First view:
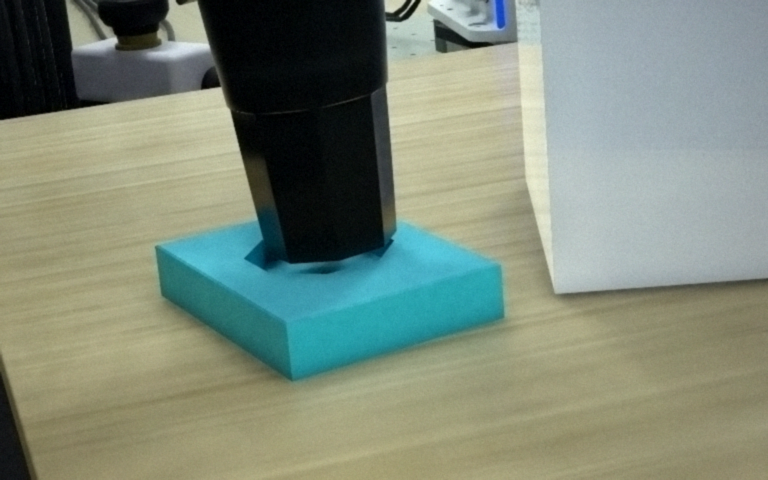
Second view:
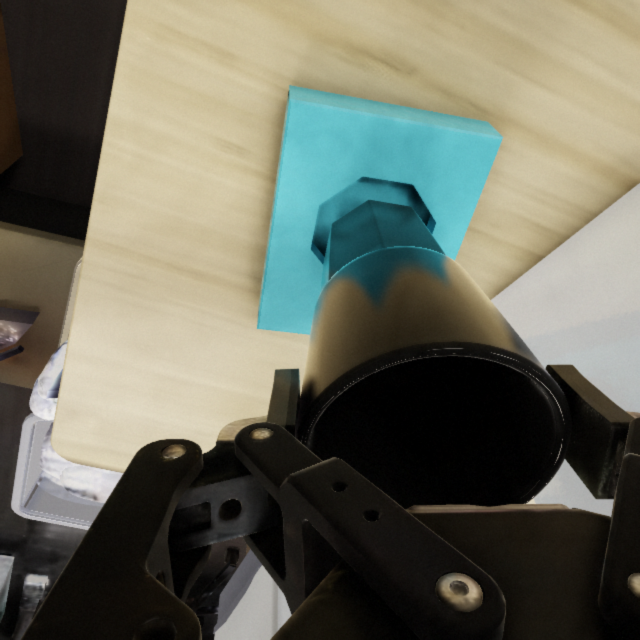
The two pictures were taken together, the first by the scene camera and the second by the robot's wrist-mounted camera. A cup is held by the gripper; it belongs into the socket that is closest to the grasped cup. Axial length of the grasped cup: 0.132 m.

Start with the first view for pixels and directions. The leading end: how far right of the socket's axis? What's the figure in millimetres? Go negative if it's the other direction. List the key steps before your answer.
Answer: Leading end at [332, 243], socket at [319, 249]
Gap along the axis ≈ 3.3 mm
Pushed straight in, it lands at [333, 250]
Its miss has a component of 13.6 px right
Scale that way ≈ 2.45 px/mm
Offset = 13.6 / 2.45 = 5.6 mm
=> 5.6
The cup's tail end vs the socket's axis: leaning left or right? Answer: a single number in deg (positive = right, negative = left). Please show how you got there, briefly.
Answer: Leading end at [332, 243]
50 mm back along its center line: [312, 124]
If it were straight, that would be at [320, 124]
The difference has a component of 7.9 px left
At about 2.51 px/mm, that's 7.9 / 2.51 = 3.1 mm
Its tail end leans asin(3.1 / 50) = 4° that way, so its leading end points right
=> -4
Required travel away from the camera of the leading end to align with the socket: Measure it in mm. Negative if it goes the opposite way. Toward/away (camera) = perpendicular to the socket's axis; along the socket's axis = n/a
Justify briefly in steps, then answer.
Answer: The first view: leading end at [332, 243], socket at [319, 249]
The second view: leading end at [377, 250], socket at [372, 236]
Let g be the gap along the axis, d the offset away from the first view's camera, and s the offset to the right in the first view
s ≈ 5.6 mm
In the first view it looks 2.0 mm out along the axis: 0.95 g + 0.32 d = 2.0
In the second view it looks 0.3 mm across the axis (right is positive): 0.81 d + 0.58 s = 0.3
Solving: g = 3.3 mm, d = -3.6 mm
=> 3.6
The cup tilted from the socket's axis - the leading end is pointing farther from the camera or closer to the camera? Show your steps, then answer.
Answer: If it were straight, the cup would be seen about 72° from end-on
It's seen about 74° from end-on
Its tail end leans 74 - 72 = 2° farther from the camera, so its leading end points closer to the camera
=> Closer
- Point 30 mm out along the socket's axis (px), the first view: [312, 179]
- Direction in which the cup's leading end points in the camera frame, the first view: [0.15, 0.95, 0.28]
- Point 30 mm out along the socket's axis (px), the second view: [381, 268]
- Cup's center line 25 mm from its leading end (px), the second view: [383, 275]
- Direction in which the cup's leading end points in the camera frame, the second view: [-0.02, -0.55, 0.83]
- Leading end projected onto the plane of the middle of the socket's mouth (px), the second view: [376, 247]
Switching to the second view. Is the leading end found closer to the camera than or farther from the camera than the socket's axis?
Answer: Farther
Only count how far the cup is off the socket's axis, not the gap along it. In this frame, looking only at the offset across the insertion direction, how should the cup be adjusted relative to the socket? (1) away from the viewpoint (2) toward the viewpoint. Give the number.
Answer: 2
